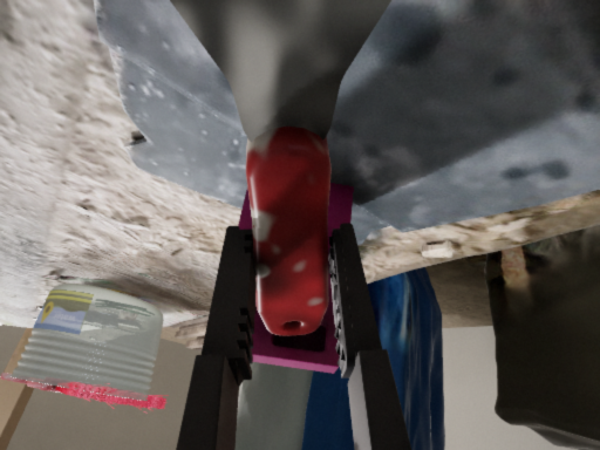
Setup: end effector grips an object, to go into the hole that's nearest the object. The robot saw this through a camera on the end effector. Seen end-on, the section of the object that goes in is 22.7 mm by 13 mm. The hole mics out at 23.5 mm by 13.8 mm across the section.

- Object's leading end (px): [292, 322]
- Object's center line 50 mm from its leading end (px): [290, 259]
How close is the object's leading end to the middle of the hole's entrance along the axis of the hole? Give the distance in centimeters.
Can't tell exactly from nearly end-on: roughly 0.00 to 1.60 cm. A look from the side would help.
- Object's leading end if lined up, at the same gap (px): [299, 330]
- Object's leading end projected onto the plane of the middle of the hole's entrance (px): [292, 324]
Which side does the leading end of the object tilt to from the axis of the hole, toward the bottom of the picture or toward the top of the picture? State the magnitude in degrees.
Down, 9 deg
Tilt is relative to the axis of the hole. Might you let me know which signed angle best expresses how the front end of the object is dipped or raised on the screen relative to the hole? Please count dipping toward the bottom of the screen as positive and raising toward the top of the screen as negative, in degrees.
+9°
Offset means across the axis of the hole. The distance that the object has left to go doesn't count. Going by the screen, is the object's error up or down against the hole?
The error is up on the screen.
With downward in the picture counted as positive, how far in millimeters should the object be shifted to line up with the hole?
+3.2 mm
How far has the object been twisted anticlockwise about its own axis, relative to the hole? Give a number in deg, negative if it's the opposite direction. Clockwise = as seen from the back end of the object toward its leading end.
11
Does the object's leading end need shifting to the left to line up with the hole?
No
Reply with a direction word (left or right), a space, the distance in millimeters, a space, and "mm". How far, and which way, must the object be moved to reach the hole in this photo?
right 3.0 mm
